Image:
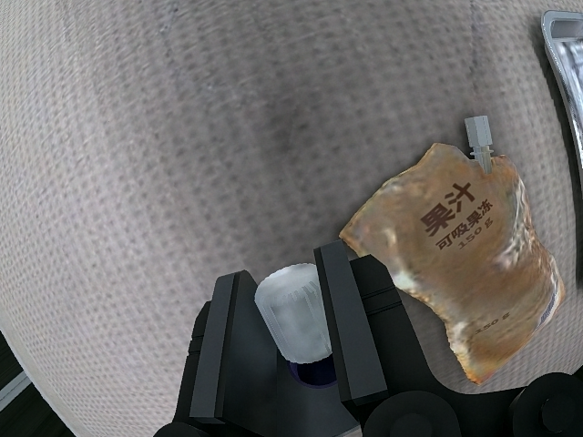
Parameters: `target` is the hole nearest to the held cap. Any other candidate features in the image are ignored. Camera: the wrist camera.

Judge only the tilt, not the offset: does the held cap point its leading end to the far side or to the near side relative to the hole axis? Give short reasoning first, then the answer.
Leading end at (313, 340)
20 mm back along its center line: (287, 280)
If it were straight, that would be at (299, 308)
The difference has a component of 36.9 px to the far side
At about 3.63 px/mm, that's 36.9 / 3.63 = 10.2 mm
Its rear end leans asin(10.2 / 20) = 31° that way, so its leading end points to the near side
Final answer: near side
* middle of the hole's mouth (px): (319, 356)
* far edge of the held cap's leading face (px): (305, 324)
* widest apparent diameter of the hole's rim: 61 px
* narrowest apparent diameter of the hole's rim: 55 px
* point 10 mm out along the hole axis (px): (315, 347)
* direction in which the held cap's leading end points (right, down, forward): [0.35, 0.91, 0.21]
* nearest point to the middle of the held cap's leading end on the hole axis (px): (312, 341)
